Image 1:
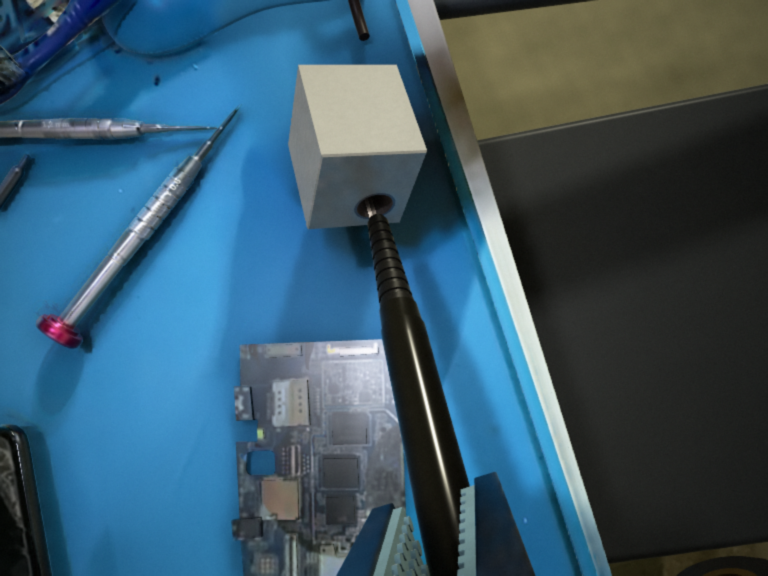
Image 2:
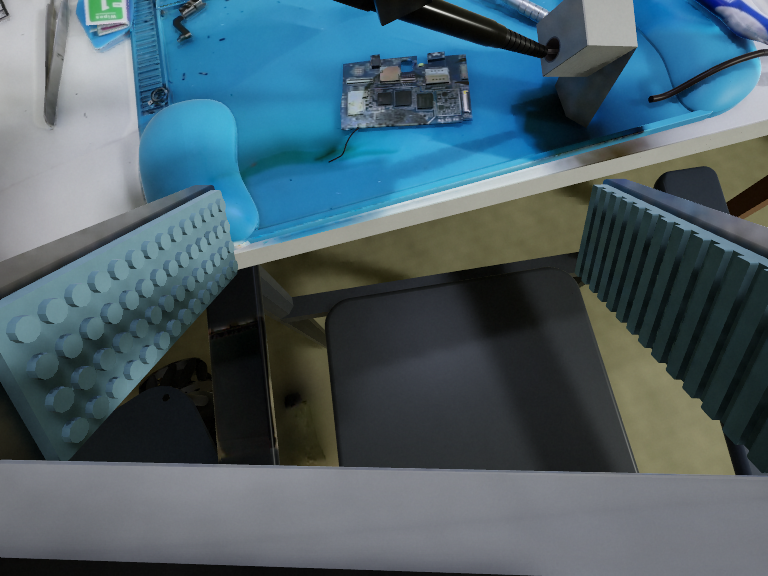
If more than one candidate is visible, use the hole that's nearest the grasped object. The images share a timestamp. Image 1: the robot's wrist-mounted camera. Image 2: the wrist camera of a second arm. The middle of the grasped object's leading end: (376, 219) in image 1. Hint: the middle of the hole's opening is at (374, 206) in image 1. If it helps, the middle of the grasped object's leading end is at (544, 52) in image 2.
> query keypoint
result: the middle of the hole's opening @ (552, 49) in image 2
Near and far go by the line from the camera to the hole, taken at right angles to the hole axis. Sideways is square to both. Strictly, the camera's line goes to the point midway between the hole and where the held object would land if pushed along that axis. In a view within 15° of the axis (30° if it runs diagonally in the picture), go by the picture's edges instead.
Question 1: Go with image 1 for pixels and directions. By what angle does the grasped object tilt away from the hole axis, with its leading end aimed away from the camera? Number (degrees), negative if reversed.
12

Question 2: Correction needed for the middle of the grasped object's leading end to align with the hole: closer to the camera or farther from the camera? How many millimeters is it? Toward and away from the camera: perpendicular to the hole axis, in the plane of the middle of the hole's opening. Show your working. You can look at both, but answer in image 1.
Image 1: leading end at (376, 219), hole at (374, 206)
Image 2: leading end at (544, 52), hole at (552, 49)
Let g be the gap along the axis, d the offset away from image 1's camera, and s the offset to the right in image 1
s ≈ -0.6 mm
In image 1 it looks 4.0 mm out along the axis: 0.82 g + 0.57 d = 4.0
In image 2 it looks 1.6 mm across the axis (down is positive): 0.77 d + 0.64 s = 1.6
Solving: g = 3.1 mm, d = 2.6 mm
=> Closer, 2.6 mm

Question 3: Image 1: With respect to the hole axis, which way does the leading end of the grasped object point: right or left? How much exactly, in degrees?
Right, 2 degrees
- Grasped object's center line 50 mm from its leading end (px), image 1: (408, 350)
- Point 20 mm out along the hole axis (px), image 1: (390, 260)
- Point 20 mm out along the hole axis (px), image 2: (523, 49)
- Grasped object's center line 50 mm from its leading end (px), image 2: (479, 30)
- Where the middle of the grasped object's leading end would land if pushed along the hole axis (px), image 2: (548, 52)
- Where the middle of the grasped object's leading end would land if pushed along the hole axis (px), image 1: (374, 211)

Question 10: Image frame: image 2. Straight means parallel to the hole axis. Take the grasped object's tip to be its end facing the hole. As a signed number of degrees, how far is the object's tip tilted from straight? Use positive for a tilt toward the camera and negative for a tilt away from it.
-7°

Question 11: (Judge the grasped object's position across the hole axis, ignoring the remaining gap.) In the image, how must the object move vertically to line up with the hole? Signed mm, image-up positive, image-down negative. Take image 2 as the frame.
+1.6 mm

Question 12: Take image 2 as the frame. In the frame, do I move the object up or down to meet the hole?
up
